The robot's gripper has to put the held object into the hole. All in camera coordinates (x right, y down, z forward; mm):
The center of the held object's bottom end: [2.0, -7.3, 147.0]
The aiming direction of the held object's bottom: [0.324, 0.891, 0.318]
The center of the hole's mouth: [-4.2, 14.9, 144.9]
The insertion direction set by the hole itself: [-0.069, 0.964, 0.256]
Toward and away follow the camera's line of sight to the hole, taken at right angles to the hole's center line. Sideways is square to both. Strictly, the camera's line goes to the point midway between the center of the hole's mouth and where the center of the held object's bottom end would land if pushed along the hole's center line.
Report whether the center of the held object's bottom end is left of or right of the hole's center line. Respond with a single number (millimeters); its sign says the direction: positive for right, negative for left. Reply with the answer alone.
+4.7

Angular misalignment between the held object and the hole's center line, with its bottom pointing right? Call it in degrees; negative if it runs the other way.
+23

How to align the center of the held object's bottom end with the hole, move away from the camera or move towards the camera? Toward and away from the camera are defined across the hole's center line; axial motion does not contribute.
towards

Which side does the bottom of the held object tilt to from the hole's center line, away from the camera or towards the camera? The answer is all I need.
away
